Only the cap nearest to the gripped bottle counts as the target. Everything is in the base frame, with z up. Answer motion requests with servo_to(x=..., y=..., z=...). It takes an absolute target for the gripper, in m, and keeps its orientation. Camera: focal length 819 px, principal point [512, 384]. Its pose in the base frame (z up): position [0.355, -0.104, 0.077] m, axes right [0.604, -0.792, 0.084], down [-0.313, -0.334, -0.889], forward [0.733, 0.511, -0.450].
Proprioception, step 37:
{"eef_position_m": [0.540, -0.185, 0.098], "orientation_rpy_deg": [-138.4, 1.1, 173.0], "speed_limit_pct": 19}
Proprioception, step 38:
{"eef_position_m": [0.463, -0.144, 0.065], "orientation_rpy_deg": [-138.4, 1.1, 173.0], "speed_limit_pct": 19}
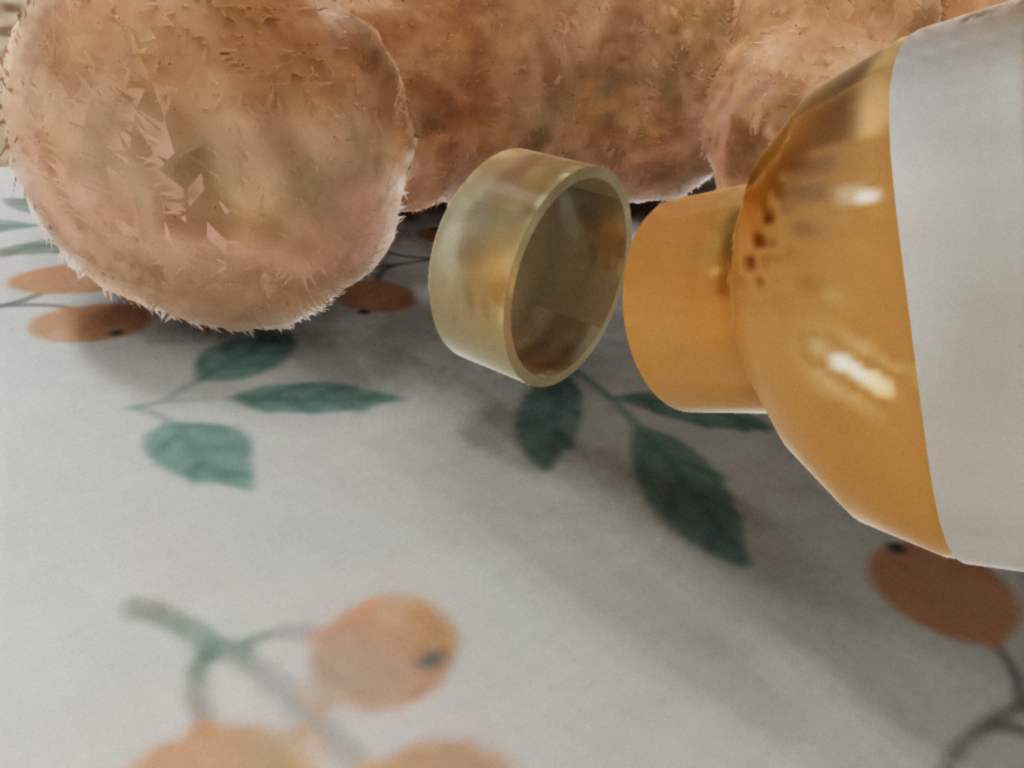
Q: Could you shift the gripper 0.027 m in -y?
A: servo_to(x=0.463, y=-0.171, z=0.065)

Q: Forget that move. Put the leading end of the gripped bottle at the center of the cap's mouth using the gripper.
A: servo_to(x=0.461, y=-0.122, z=0.064)

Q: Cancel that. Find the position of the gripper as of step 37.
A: [0.540, -0.185, 0.098]

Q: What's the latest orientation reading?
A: [-138.4, 1.1, 173.0]
